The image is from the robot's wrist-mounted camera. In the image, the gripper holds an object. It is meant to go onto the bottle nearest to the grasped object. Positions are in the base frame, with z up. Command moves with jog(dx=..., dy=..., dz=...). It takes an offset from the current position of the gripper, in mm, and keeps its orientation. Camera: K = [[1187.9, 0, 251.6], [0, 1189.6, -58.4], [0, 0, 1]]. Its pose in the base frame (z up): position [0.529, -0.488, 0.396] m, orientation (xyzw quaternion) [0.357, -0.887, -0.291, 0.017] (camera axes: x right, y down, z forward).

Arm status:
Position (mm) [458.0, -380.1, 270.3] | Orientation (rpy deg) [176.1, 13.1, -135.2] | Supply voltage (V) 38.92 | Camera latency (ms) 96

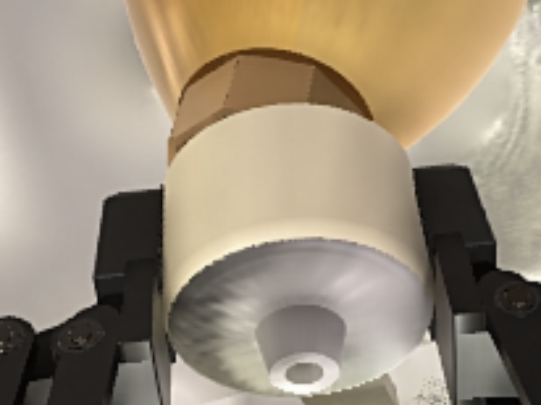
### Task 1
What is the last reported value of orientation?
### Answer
[176.1, 13.1, -135.2]
